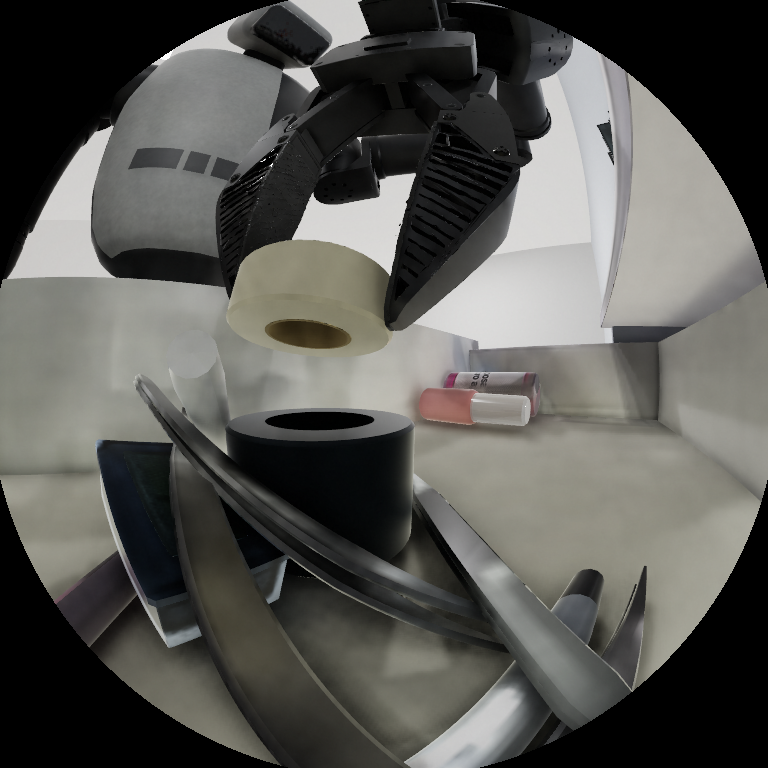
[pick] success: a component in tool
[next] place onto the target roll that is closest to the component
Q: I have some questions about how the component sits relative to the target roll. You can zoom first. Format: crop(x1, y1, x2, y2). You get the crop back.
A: crop(120, 170, 490, 540)
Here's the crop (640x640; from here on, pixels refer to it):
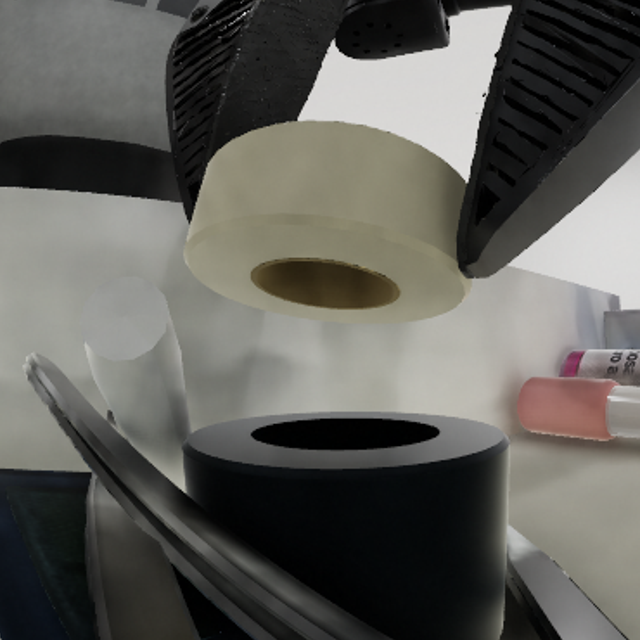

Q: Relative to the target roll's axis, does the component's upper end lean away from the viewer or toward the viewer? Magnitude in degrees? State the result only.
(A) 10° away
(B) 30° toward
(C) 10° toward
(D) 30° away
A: A

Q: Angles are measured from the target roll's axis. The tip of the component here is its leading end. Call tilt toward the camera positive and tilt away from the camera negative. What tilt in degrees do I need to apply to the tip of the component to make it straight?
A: -10°

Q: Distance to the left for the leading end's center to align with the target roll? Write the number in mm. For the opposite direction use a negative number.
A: -3.3

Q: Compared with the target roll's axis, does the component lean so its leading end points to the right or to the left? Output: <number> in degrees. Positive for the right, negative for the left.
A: -6

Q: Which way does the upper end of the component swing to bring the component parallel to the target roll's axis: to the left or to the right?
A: Left
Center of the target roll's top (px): [345, 430]
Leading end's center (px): [324, 287]
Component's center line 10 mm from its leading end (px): [333, 232]
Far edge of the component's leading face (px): [324, 322]
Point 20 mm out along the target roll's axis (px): [344, 309]
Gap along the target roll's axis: 23.5 mm
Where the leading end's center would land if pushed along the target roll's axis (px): [325, 432]
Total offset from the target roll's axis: 3.5 mm
